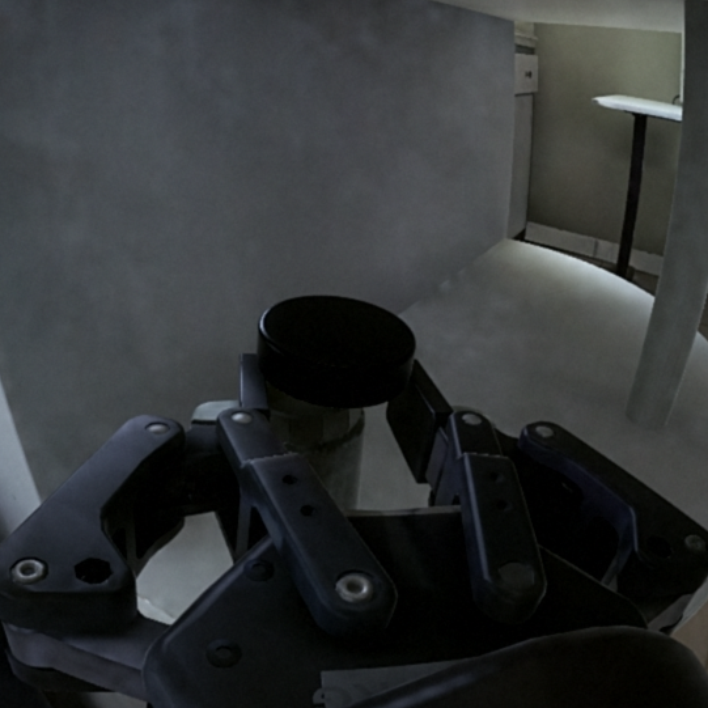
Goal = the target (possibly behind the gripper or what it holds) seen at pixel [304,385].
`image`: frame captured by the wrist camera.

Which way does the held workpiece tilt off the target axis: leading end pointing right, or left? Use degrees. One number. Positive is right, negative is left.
-6
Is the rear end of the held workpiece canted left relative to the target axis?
no
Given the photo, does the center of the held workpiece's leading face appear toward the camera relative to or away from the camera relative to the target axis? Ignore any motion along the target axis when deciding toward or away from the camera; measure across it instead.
toward
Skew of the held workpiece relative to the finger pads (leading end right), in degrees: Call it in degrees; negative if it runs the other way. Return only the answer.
0
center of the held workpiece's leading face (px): [333, 363]
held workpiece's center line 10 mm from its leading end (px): [337, 333]
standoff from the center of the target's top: 20 mm
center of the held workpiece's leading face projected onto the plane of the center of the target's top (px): [331, 418]
